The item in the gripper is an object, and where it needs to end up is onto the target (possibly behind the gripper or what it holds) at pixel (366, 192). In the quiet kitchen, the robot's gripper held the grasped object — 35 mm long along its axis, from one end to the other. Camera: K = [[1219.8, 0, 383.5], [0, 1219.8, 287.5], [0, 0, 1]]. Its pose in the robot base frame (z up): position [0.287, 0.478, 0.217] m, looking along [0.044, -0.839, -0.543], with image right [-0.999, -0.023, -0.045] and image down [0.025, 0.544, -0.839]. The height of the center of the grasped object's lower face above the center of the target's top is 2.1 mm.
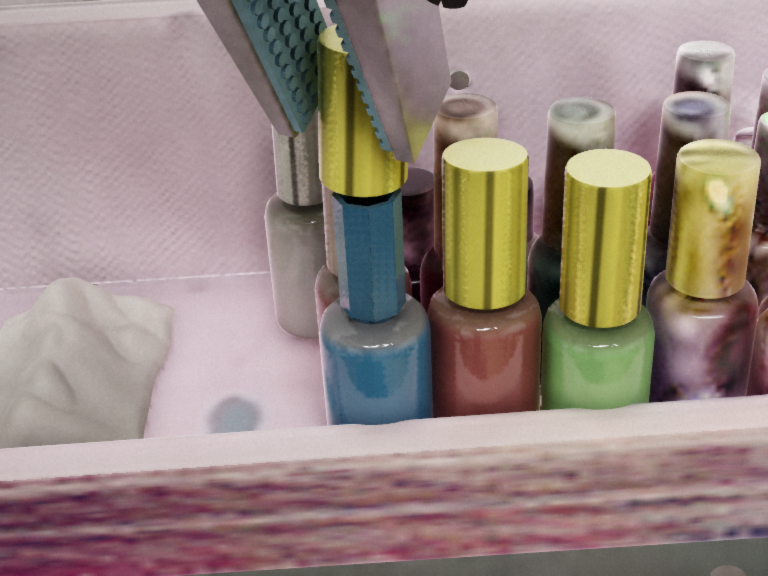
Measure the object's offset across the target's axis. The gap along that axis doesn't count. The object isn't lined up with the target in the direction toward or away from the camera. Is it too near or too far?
Too far
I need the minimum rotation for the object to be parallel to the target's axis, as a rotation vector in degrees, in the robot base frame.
[0, 3, 0]
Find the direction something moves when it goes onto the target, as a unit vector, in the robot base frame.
[0.00, 0.00, -1.00]
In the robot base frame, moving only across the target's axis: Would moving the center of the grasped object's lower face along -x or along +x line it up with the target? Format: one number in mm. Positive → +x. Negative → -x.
-1
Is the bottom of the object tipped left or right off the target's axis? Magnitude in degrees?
Left, 3 degrees
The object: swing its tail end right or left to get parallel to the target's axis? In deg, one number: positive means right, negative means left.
-3
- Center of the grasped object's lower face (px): (363, 176)
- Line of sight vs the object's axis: 62 degrees
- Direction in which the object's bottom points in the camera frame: [-0.01, 0.84, 0.55]
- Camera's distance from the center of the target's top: 28.8 cm
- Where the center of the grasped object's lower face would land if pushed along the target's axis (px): (363, 184)
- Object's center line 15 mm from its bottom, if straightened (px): (359, 118)
